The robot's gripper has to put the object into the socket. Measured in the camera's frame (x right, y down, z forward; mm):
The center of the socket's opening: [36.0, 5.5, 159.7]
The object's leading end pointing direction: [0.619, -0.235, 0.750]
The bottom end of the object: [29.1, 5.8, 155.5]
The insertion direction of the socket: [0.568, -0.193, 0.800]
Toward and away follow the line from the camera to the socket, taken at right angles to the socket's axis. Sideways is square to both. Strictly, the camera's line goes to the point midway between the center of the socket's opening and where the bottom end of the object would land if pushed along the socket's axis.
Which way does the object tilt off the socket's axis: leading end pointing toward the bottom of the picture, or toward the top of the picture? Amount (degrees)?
0°
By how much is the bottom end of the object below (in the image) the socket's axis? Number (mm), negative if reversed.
-2.4
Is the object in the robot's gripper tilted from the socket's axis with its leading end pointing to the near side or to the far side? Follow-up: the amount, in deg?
Near side, 5°
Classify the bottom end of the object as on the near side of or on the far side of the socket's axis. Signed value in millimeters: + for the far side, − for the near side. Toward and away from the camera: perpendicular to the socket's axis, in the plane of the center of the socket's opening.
2.2
